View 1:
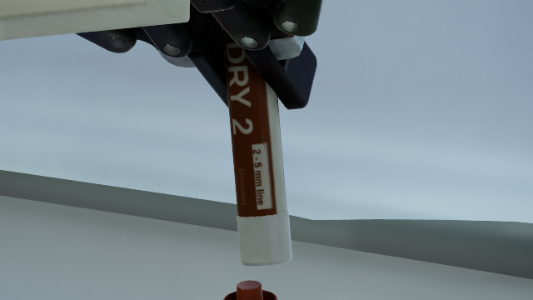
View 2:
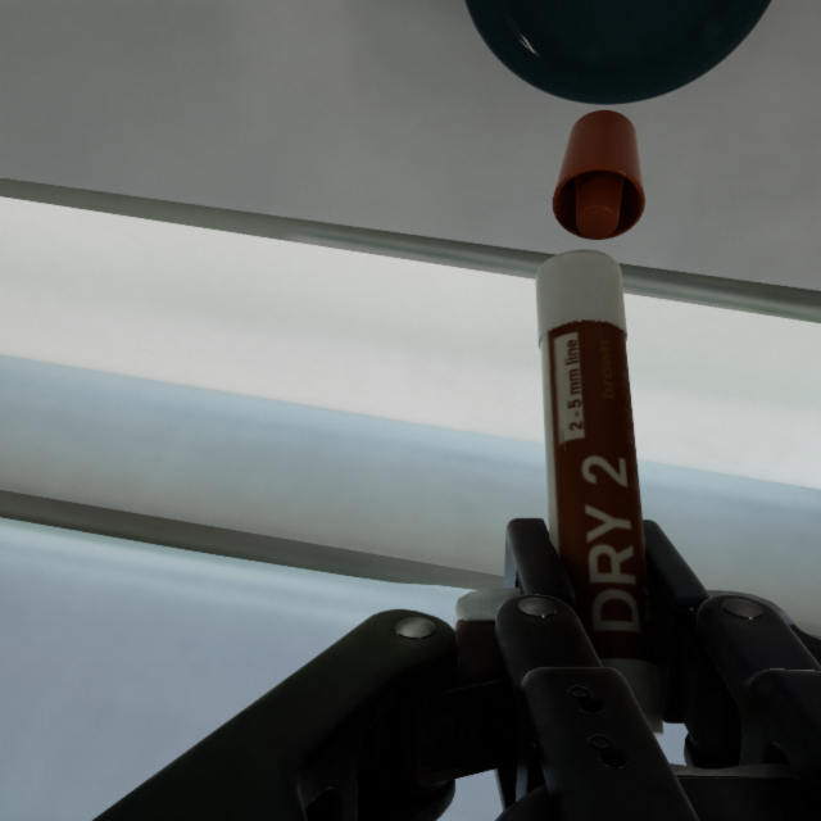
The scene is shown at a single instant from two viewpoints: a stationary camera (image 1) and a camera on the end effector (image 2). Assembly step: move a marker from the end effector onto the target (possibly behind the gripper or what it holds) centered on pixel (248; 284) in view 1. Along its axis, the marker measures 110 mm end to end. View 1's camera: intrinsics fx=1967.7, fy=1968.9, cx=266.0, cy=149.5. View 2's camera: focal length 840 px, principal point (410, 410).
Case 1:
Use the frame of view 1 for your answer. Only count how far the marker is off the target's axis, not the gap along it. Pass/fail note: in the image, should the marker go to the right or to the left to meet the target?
To the left
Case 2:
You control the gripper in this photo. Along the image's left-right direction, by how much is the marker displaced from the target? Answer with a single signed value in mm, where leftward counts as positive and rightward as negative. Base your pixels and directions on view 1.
-6.4 mm
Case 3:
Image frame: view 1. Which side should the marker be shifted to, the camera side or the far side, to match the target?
The camera side, 7.7 mm.
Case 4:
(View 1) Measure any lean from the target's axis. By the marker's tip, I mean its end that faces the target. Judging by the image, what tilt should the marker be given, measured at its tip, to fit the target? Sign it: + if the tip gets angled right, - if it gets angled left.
-2.0°
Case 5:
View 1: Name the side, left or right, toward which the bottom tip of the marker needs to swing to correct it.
left
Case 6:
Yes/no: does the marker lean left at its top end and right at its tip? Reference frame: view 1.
yes
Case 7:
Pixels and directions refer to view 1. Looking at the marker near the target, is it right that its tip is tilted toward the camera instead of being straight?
Yes
